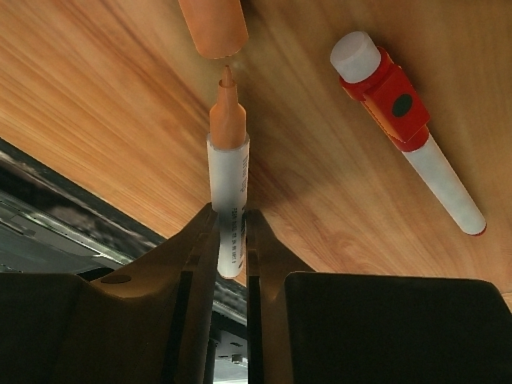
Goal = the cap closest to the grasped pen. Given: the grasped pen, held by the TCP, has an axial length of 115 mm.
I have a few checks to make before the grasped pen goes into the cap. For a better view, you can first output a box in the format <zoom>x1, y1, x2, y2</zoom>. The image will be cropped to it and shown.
<zoom>160, 0, 350, 190</zoom>
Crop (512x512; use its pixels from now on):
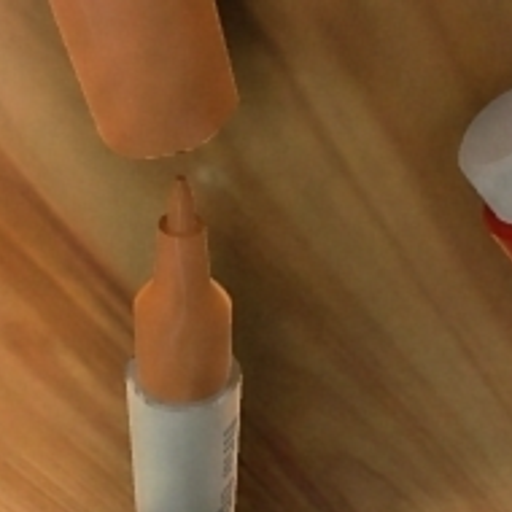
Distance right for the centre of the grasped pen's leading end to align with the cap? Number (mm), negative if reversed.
0.6
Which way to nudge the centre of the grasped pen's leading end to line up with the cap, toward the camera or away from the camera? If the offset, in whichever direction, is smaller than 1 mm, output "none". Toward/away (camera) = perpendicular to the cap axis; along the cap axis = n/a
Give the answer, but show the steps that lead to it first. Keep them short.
Leading end at [180, 177], cap at [169, 117]
Gap along the axis ≈ 4.7 mm
Pushed straight in, it lands at [166, 132]
Its miss has a component of 12.7 px toward the camera
Scale that way ≈ 6.21 px/mm
Offset = 12.7 / 6.21 = 2.0 mm
=> Away
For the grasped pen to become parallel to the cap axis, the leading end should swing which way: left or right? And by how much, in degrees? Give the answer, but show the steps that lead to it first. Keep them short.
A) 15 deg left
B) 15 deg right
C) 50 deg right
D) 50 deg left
Leading end at [180, 177]
30 mm back along its center line: [184, 407]
If it were straight, that would be at [252, 398]
The difference has a component of 67.3 px left
At about 8.68 px/mm, that's 67.3 / 8.68 = 7.8 mm
Its tail end leans asin(7.8 / 30) = 15° that way, so its leading end points right
=> A
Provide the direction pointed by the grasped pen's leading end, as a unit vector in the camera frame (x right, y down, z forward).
[0.05, -0.60, -0.79]
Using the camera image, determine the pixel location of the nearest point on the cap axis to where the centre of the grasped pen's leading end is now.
[183, 163]
